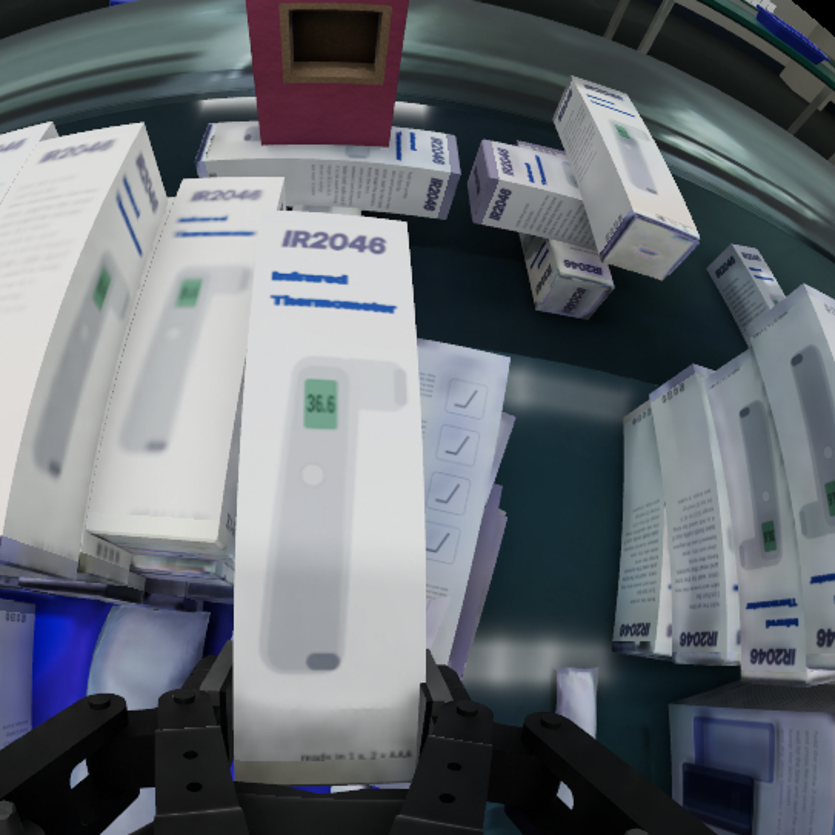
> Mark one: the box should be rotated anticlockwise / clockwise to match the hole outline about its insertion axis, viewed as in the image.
anticlockwise

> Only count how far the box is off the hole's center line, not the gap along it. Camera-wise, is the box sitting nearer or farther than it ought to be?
farther

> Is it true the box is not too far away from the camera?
No

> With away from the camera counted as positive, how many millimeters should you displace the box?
-10 mm

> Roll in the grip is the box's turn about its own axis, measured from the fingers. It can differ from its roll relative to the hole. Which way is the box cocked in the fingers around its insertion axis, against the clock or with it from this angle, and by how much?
With the clock, 6°

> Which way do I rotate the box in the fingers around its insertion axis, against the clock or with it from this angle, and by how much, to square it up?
Against the clock, 6°

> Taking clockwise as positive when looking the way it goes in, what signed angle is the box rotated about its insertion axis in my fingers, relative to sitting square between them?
6°
